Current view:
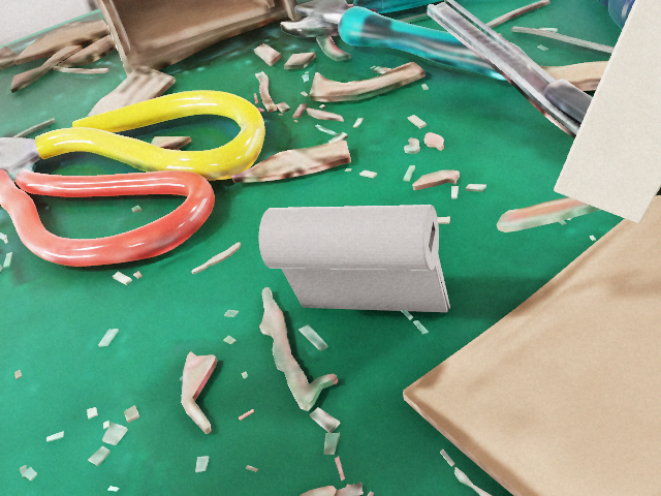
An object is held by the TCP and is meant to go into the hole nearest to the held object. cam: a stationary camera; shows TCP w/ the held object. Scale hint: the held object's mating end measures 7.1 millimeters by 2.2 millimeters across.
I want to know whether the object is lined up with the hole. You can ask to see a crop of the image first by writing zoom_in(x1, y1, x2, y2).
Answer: zoom_in(330, 120, 610, 400)
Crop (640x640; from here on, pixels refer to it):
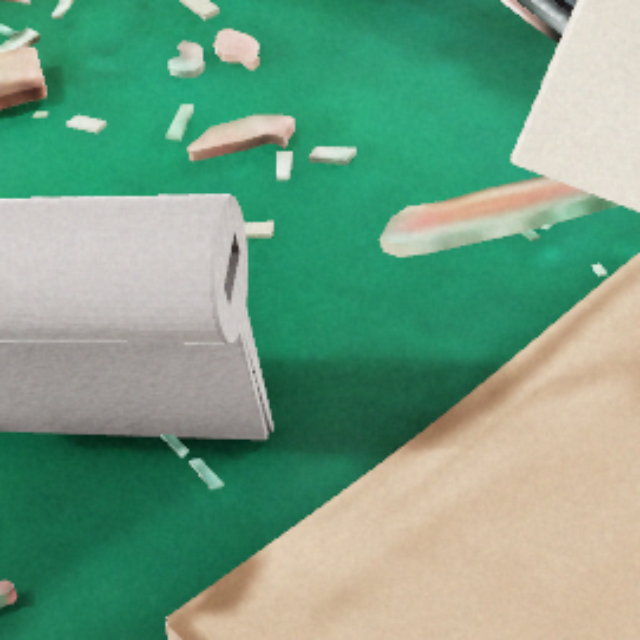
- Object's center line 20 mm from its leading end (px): [560, 196]
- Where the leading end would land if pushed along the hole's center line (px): [228, 240]
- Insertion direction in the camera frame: [-0.94, 0.00, 0.35]
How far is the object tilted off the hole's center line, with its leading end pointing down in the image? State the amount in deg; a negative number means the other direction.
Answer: 12.8
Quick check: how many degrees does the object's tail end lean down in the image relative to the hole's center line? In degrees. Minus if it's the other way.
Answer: -12.8
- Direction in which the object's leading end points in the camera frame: [-0.86, 0.22, 0.46]
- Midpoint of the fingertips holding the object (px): [635, 124]
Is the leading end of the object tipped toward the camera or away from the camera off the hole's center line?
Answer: Away
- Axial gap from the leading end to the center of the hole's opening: 18 mm
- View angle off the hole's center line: 77.3°
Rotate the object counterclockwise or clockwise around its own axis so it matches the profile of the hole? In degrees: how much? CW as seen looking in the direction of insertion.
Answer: Counterclockwise, 9.4°
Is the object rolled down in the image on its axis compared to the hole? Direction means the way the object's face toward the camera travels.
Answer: No
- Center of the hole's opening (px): [232, 269]
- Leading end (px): [382, 239]
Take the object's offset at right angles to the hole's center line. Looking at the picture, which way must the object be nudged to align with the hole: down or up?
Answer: Down
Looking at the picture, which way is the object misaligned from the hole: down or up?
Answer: Up
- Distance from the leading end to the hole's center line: 4 mm
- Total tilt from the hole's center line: 14.8°
